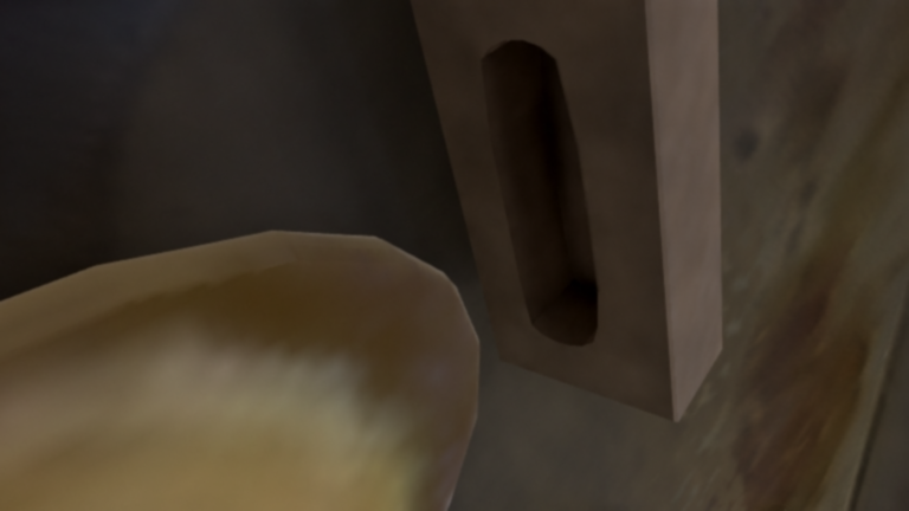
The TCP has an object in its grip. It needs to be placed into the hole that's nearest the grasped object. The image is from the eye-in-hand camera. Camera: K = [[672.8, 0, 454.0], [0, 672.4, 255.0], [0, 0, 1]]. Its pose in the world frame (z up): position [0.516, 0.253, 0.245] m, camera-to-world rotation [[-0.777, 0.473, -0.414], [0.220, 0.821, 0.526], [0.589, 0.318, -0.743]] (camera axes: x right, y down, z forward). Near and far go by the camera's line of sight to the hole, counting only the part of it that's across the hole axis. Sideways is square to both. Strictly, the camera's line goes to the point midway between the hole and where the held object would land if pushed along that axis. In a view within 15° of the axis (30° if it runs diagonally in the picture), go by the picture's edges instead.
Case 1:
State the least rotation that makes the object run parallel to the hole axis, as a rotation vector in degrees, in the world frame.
[2, -7, -8]
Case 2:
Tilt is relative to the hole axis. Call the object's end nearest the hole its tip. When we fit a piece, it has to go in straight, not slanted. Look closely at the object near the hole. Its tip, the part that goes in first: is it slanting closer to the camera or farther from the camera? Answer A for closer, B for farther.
A
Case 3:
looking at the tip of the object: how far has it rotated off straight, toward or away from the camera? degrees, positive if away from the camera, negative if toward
-11°
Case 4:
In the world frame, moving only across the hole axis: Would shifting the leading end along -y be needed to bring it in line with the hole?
No
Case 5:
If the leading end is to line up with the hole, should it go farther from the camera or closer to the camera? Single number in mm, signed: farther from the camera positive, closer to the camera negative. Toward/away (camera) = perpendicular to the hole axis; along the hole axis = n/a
2
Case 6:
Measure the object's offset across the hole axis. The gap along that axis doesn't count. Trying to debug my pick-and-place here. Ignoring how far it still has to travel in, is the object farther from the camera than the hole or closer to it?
Closer
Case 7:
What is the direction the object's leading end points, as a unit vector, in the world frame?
[-0.98, -0.14, -0.13]
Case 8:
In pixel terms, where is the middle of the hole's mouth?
[544, 213]
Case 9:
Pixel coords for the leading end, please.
[456, 303]
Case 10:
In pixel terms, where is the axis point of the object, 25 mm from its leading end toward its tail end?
[270, 486]
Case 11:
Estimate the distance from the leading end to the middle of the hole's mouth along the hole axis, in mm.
20 mm
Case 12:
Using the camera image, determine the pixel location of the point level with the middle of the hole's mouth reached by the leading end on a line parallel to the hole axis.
[554, 209]
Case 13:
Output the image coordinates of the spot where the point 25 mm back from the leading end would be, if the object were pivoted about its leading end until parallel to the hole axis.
[273, 478]
